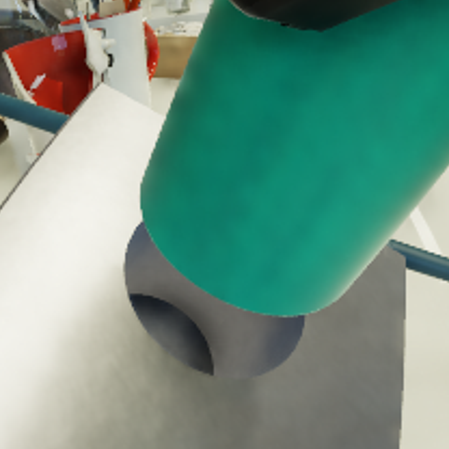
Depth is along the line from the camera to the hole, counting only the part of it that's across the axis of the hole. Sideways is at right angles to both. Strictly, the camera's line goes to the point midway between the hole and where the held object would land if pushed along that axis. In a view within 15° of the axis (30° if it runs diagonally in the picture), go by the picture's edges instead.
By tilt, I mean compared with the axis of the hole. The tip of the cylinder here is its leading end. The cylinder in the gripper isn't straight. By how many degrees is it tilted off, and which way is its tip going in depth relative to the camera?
4°, tip toward the camera
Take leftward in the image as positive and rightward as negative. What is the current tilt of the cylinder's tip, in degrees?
-9°
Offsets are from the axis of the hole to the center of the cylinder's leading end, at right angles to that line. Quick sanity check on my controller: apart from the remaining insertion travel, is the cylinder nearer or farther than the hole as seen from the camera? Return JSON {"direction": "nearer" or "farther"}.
{"direction": "nearer"}
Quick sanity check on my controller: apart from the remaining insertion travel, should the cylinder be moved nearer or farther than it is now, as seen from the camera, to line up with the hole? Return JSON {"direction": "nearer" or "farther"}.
{"direction": "farther"}
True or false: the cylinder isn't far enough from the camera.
True
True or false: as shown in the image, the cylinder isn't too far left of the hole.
False
